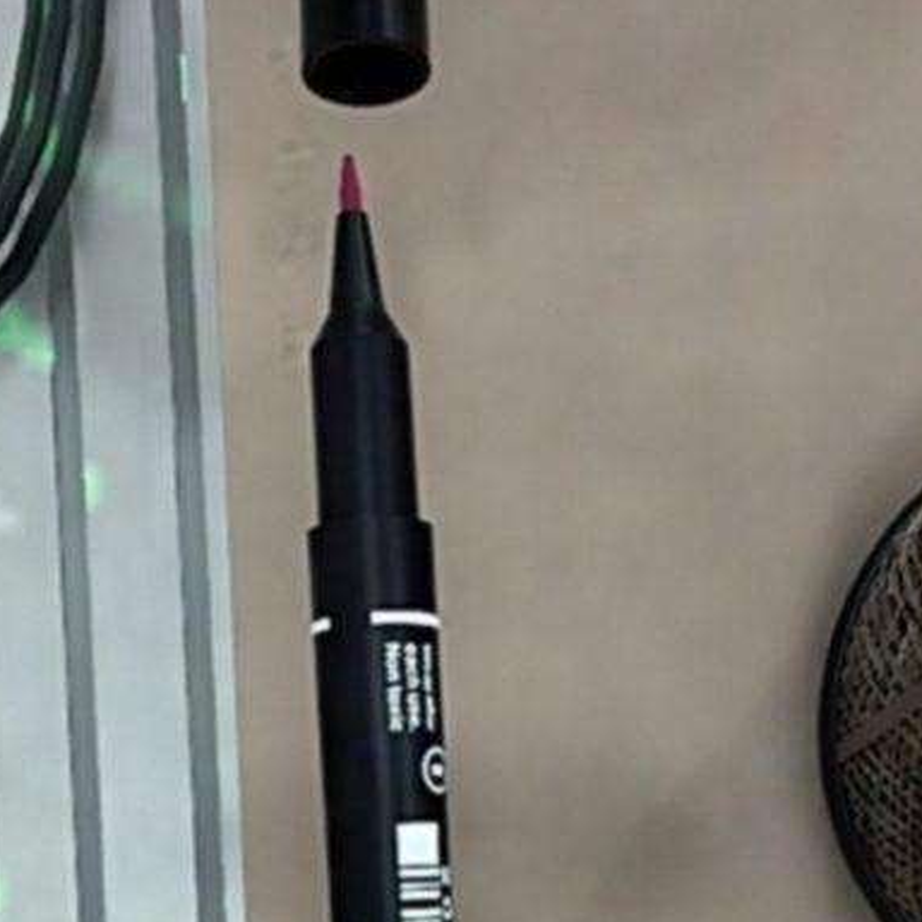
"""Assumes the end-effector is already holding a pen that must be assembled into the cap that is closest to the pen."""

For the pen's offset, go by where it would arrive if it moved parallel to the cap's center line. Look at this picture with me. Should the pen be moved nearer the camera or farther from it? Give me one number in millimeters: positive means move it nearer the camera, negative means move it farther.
+1.9 mm

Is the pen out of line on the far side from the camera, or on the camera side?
On the far side from the camera, 1.9 mm.

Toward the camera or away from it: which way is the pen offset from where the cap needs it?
Away

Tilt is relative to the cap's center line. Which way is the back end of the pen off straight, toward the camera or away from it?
Away from the camera, by 4°.

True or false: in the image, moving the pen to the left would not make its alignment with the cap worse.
False

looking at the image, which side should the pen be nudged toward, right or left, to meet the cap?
right
